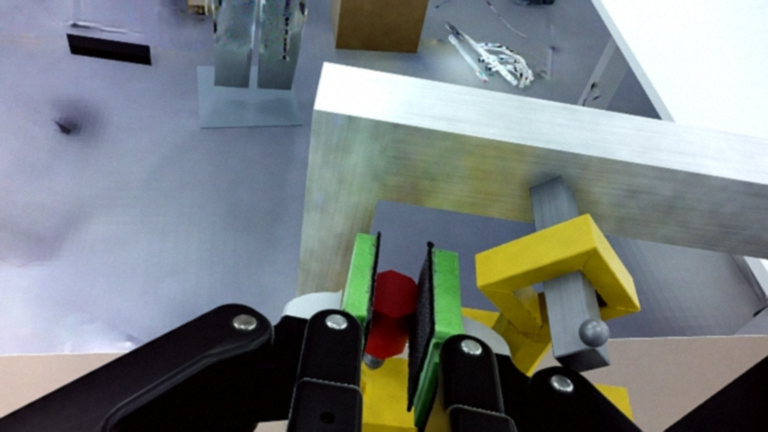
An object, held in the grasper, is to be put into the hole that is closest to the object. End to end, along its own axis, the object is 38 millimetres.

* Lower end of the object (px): [371, 365]
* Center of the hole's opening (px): [353, 384]
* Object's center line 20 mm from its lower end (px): [382, 329]
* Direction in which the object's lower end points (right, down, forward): [-0.17, 0.71, 0.69]
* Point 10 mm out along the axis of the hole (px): [356, 370]

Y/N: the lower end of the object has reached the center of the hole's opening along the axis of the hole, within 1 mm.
No
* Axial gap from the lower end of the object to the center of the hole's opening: 8.2 mm
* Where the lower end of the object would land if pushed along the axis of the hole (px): [368, 377]

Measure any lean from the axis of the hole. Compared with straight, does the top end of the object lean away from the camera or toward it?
away

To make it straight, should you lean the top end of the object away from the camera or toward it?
toward

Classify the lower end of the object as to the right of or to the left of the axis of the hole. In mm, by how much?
4.0 mm right

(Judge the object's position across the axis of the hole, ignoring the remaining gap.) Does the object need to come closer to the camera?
Yes.

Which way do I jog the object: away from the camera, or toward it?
toward
